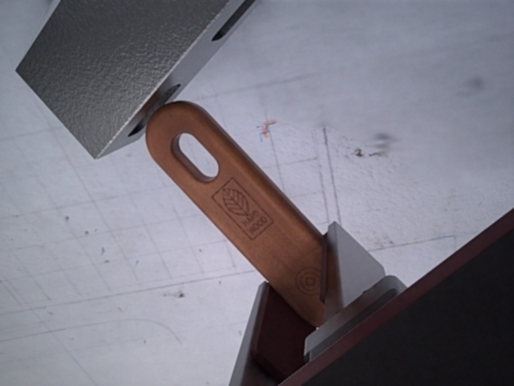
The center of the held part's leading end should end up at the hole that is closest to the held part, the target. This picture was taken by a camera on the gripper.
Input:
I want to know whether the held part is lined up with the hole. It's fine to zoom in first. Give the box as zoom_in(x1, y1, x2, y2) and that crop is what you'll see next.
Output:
zoom_in(60, 40, 360, 340)
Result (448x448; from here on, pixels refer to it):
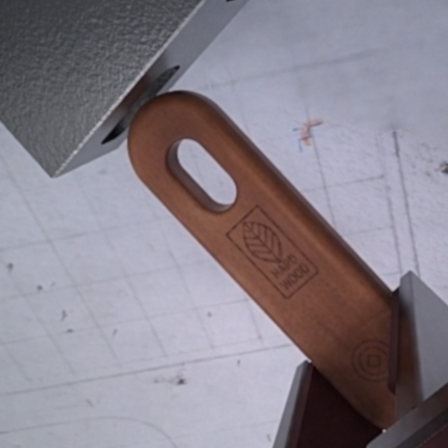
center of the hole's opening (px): [139, 105]
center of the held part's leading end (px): [143, 105]
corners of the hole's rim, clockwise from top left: [162, 70], [184, 63], [119, 137], [96, 147]
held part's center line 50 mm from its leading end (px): [294, 266]
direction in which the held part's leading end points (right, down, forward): [-0.68, -0.73, -0.04]
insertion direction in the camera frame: [-0.67, -0.75, -0.02]
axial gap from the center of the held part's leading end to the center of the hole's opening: 0 mm
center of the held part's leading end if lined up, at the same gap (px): [140, 106]
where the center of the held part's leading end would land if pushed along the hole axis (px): [143, 104]
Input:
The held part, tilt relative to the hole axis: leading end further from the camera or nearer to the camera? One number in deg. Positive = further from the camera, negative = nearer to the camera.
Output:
-1
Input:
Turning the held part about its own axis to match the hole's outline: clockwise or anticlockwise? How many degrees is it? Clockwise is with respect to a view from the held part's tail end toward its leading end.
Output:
anticlockwise, 10°
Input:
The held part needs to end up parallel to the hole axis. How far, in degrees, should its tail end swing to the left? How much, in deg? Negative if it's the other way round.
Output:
+1
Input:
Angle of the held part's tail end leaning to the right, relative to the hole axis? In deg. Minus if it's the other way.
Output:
+1
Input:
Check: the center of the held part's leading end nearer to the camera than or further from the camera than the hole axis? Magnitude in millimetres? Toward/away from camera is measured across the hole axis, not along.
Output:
further, 2 mm
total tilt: 2°
